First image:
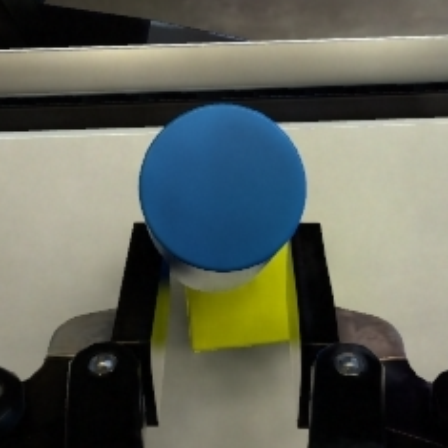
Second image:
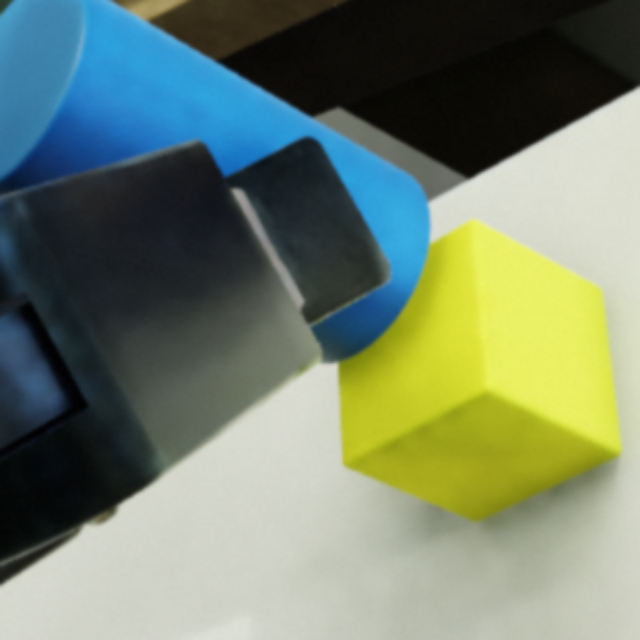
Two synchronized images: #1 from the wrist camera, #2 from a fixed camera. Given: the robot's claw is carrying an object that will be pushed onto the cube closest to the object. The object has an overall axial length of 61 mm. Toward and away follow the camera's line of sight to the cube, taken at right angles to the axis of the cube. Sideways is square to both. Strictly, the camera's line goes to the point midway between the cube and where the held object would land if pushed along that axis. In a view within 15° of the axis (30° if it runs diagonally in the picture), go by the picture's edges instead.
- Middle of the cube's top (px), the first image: (243, 286)
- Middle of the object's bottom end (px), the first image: (214, 229)
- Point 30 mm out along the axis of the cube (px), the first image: (253, 281)
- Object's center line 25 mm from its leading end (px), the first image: (218, 215)
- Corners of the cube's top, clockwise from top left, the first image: (180, 233), (293, 222), (308, 340), (191, 353)
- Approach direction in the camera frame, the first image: [-0.04, 0.28, 0.96]
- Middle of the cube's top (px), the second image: (405, 341)
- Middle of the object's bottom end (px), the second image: (356, 267)
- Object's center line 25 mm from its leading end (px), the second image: (225, 196)
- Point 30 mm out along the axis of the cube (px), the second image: (244, 262)
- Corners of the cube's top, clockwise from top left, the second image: (331, 298), (474, 212), (488, 390), (338, 468)
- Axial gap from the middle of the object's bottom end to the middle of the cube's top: 3.0 mm
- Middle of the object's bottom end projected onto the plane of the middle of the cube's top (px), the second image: (371, 274)
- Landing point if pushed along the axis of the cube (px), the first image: (214, 230)
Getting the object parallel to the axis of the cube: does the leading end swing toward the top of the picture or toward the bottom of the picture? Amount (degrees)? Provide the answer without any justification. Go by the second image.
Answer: 1° up
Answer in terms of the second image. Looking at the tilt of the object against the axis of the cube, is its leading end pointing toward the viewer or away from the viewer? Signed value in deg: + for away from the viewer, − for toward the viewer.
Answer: -1
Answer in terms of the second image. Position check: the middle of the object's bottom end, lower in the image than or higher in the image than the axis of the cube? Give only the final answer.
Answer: Higher
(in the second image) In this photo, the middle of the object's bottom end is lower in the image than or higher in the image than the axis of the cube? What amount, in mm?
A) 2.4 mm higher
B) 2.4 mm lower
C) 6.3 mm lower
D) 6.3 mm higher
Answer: D
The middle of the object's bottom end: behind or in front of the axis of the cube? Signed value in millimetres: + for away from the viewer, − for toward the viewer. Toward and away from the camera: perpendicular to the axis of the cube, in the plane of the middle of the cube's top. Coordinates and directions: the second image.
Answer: 13.9
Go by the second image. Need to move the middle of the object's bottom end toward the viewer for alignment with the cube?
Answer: Yes
